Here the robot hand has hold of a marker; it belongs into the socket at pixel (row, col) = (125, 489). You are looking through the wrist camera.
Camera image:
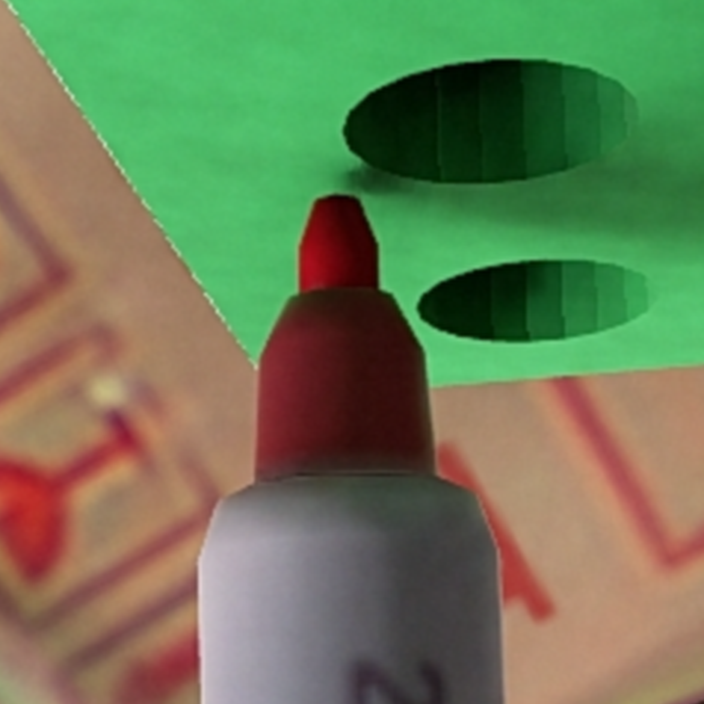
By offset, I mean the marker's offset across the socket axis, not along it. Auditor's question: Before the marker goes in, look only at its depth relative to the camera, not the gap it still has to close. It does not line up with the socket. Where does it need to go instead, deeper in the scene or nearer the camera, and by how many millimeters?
Nearer the camera, 5.7 mm
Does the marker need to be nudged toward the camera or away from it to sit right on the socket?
Toward it
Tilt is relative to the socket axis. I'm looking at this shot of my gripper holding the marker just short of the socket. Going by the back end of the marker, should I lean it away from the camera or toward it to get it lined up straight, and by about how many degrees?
Toward the camera, 5°
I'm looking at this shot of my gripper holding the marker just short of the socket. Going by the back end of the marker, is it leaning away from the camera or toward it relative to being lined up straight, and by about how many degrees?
Away from the camera, 5°
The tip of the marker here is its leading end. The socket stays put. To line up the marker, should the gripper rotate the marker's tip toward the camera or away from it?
Rotate the tip 5° away from the camera.
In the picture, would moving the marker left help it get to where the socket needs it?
No
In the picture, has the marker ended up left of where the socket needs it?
Yes
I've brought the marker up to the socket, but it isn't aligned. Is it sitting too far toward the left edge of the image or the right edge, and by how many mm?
The left edge, 8.2 mm
